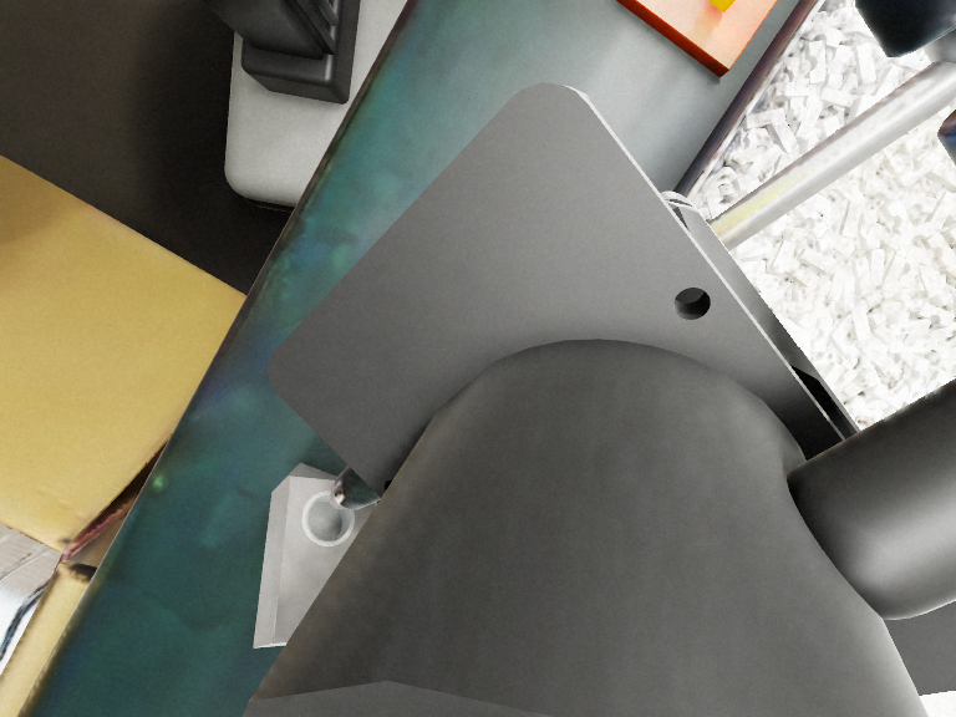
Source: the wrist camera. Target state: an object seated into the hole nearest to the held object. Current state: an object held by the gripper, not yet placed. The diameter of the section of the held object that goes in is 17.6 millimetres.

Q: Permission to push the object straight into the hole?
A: Not yet. Tilt the object's rear end 10° left and 9° down in the image, pivoting on its leading end. Shift the object 1.6 mm left and 7.8 mm down in the image. Then push it straight in.
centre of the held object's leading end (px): (337, 499)
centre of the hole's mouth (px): (329, 517)
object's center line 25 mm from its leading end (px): (370, 477)
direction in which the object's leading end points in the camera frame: [-0.71, 0.53, 0.47]
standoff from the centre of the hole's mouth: 3.1 mm
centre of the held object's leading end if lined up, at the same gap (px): (331, 516)
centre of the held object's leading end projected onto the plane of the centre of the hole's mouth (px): (335, 501)
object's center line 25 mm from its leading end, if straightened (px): (360, 484)
